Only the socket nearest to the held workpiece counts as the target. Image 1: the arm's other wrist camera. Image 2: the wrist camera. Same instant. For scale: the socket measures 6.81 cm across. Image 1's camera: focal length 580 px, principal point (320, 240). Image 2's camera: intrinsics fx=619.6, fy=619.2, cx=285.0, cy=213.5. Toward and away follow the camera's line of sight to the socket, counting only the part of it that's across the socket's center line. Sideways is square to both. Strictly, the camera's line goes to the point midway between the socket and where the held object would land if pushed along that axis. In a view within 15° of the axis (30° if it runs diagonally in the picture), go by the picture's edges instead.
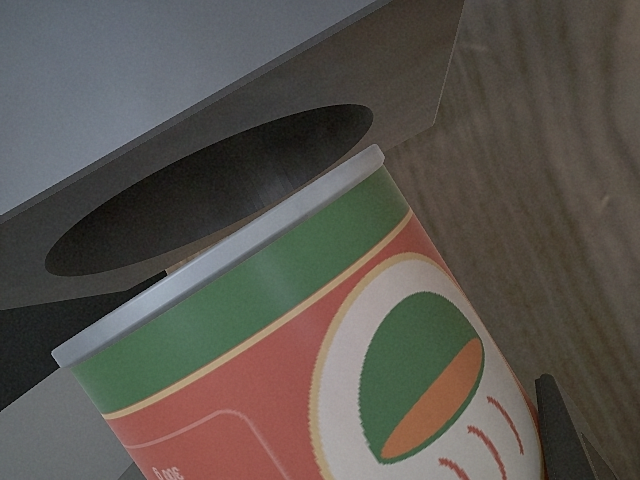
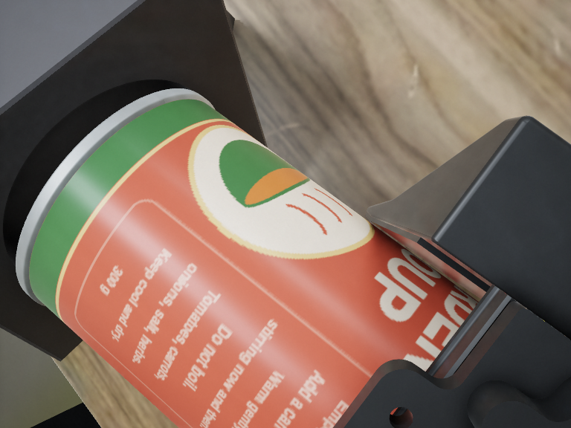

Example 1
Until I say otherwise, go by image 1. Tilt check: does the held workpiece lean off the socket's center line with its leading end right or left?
left
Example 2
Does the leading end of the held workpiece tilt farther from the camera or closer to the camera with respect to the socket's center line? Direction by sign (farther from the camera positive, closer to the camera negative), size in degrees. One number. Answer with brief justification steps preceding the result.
If it were straight, the held workpiece would be seen about 82° from end-on
It's seen about 90° from end-on
Its rear end leans 90 - 82 = 8° farther from the camera, so its leading end points closer to the camera
Final answer: -8
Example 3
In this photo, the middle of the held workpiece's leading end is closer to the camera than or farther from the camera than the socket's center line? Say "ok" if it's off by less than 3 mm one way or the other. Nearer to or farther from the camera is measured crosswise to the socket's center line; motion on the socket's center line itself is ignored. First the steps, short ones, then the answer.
Image 1: leading end at (220, 242), socket at (220, 198)
Image 2: leading end at (125, 198), socket at (120, 189)
Let g be the gap along the axis, d the offset away from image 1's camera, and s the offset to the right in image 1
s ≈ -3.7 mm
In image 1 it looks 7.4 mm out along the axis: 0.98 g + 0.21 d = 7.4
In image 2 it looks 2.4 mm out along the axis: 0.79 g + 0.57 d + 0.22 s = 2.4
Solving: g = 9.0 mm, d = -6.9 mm
Final answer: closer
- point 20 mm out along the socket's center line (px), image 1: (265, 288)
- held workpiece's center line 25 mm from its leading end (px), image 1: (294, 353)
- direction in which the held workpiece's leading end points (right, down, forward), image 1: [-0.54, -0.84, -0.08]
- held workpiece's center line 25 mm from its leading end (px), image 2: (195, 255)
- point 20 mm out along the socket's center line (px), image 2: (165, 230)
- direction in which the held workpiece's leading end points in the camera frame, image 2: [-0.77, -0.58, 0.25]
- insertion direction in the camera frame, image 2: [-0.71, -0.57, 0.42]
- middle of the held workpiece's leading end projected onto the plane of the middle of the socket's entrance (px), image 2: (104, 179)
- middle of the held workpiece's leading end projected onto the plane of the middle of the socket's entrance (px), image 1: (199, 199)
